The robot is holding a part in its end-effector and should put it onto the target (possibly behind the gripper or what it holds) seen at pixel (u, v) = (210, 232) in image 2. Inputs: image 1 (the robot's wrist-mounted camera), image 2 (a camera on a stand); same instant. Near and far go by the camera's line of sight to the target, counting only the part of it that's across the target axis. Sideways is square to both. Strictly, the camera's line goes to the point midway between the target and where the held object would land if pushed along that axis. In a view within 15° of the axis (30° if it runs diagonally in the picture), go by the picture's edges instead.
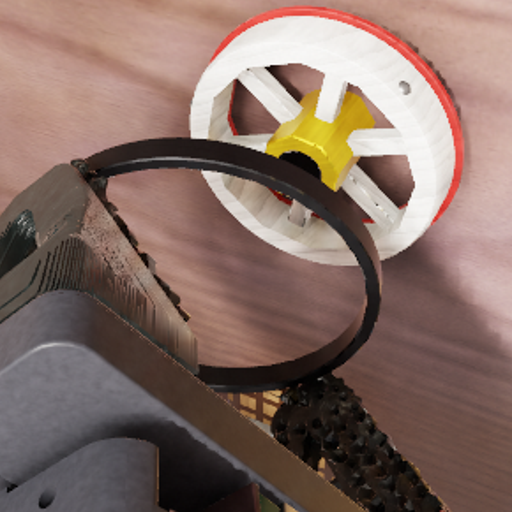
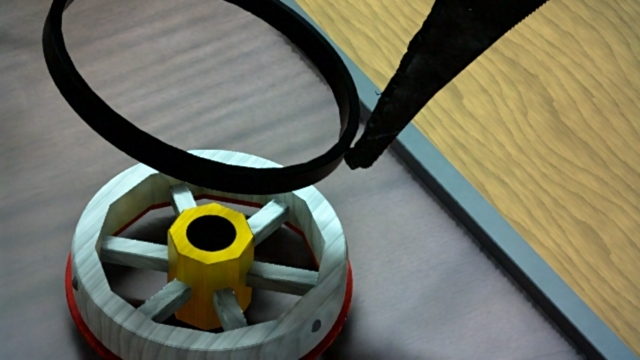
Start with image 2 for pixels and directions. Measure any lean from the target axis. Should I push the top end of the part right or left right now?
Left

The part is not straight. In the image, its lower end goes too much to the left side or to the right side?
left

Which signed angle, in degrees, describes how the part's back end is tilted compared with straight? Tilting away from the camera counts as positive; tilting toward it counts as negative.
+5.4°

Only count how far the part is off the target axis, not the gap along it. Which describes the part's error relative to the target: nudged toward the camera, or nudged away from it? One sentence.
It's nudged away from the camera.

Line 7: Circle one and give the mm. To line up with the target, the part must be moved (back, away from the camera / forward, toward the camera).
Forward, toward the camera, 4 mm

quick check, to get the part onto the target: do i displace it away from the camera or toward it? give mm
toward the camera, 4 mm

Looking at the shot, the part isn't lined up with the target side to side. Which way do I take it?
Right

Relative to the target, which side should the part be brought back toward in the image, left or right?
Right

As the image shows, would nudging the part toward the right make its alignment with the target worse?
No
